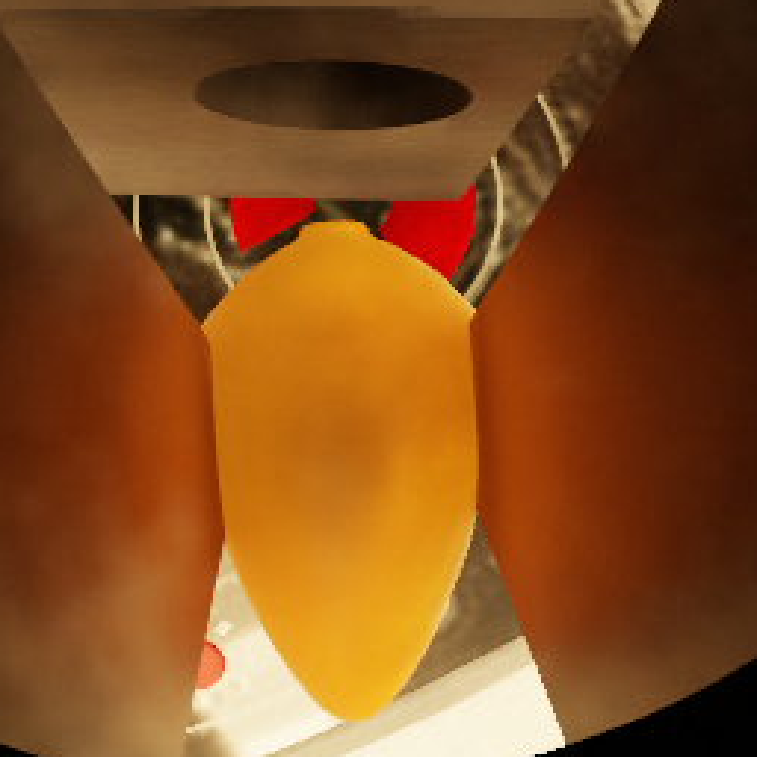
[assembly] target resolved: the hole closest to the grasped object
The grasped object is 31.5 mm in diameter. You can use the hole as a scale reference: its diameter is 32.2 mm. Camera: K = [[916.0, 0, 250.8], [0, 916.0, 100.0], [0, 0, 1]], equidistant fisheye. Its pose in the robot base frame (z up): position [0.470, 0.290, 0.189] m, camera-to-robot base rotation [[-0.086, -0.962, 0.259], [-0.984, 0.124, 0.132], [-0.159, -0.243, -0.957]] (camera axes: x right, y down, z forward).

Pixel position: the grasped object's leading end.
(332,222)
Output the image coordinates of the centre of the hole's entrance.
(332,100)
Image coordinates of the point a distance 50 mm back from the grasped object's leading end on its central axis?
(357,663)
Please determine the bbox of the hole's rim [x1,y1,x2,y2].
[191, 60, 472, 130]
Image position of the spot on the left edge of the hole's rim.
(192,98)
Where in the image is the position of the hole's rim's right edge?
(471,102)
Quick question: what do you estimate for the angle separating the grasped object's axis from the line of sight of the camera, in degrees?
83°
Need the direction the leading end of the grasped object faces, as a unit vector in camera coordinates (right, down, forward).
[-0.05, -0.97, 0.25]
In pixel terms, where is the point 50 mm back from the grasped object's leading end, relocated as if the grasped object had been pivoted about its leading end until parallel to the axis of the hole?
(314,663)
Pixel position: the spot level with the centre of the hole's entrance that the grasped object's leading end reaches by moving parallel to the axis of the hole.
(334,96)
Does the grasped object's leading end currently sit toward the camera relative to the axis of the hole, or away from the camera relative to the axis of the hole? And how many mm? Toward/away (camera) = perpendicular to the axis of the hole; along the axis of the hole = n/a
Toward, 1.8 mm
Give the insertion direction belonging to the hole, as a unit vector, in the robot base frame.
[0.99, -0.13, 0.00]
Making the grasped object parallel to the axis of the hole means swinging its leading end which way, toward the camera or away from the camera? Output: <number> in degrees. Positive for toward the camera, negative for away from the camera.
0
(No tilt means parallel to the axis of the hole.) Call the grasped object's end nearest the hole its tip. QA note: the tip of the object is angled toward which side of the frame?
Left
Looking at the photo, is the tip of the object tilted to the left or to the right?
To the left.
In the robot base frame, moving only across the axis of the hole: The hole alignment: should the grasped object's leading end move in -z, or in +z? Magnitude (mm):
-z, 1.7 mm
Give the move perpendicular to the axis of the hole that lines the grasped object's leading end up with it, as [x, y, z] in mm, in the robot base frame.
[0.1, 0.4, -1.7]
